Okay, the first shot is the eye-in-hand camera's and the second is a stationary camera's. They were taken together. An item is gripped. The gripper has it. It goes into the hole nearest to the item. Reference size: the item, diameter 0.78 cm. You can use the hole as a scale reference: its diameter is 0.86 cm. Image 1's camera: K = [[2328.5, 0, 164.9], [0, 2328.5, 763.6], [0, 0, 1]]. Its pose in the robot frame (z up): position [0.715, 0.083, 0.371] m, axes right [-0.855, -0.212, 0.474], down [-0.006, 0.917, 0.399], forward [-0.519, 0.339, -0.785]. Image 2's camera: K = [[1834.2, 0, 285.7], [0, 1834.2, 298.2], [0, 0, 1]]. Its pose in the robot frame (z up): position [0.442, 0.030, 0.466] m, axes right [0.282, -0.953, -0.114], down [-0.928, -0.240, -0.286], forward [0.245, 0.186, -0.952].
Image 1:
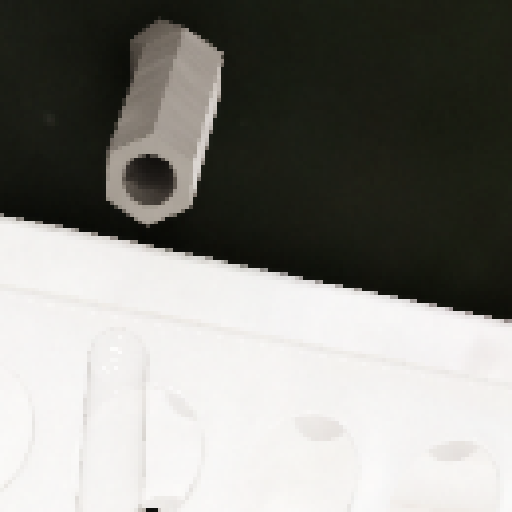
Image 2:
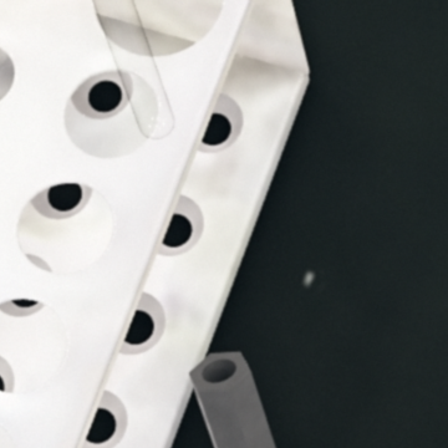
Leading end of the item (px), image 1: [118, 347]
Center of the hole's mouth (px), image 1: [149, 180]
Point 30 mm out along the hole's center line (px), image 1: [125, 260]
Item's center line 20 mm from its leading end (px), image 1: [114, 418]
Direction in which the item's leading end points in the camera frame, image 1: [0.01, -0.58, 0.81]
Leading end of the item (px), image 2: [160, 133]
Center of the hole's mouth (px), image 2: [219, 370]
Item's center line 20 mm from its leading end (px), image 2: [133, 58]
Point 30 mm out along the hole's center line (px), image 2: [185, 272]
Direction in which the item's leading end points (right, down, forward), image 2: [0.23, 0.70, 0.67]
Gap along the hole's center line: 70.5 mm
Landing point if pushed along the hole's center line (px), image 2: [241, 379]
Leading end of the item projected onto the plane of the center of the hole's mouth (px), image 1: [175, 143]

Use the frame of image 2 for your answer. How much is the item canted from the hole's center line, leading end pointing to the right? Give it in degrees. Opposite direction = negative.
1

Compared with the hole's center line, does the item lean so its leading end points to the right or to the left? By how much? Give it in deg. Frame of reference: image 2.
1 degree right

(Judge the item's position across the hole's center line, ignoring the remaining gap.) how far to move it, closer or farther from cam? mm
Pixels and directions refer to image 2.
farther, 6.0 mm

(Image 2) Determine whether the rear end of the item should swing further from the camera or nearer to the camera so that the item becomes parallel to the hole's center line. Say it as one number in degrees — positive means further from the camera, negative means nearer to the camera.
6

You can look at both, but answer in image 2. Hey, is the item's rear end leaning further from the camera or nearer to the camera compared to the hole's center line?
Nearer

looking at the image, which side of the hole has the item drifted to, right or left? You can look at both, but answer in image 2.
right

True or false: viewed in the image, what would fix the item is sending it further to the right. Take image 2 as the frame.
False

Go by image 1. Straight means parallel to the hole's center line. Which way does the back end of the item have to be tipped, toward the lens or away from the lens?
Away from the lens

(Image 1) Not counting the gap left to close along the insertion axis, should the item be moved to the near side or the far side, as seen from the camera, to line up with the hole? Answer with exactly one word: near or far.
far
